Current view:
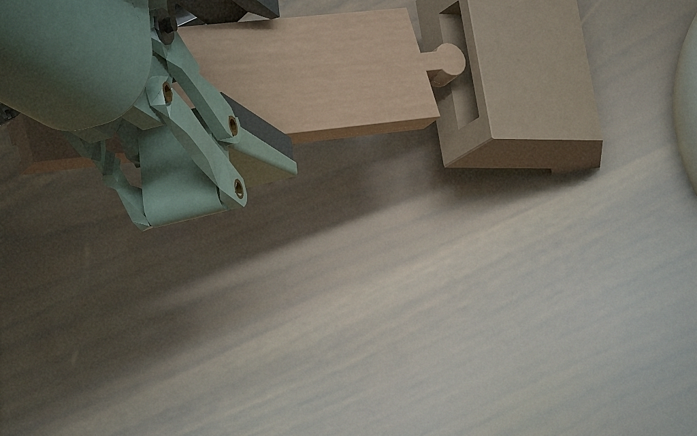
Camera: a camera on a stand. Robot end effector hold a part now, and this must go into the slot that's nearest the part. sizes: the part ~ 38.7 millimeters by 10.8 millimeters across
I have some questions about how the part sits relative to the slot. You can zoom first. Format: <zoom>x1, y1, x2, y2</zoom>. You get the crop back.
<zoom>150, 0, 540, 390</zoom>
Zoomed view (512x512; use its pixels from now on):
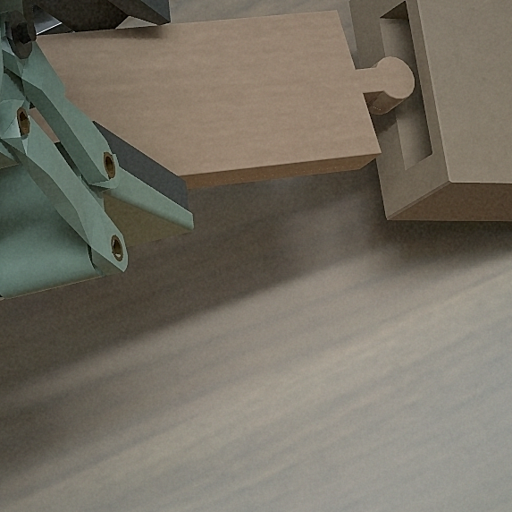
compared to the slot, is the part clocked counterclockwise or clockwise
counterclockwise
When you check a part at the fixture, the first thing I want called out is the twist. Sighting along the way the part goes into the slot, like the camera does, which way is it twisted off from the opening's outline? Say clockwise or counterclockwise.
counterclockwise
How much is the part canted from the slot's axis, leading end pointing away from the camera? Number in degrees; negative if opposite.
+3
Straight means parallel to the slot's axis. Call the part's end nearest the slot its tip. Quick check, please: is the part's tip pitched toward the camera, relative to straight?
No
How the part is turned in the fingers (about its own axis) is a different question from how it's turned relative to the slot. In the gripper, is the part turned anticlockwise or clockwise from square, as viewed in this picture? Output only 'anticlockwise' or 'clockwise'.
anticlockwise
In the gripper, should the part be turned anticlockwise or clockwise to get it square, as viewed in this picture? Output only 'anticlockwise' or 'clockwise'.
clockwise
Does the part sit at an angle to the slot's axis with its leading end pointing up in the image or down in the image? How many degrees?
6° up
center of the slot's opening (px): (405, 85)
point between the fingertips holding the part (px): (139, 112)
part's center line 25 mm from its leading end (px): (322, 91)
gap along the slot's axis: 1 mm
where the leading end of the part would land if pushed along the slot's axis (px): (405, 84)
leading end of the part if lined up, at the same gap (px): (402, 85)
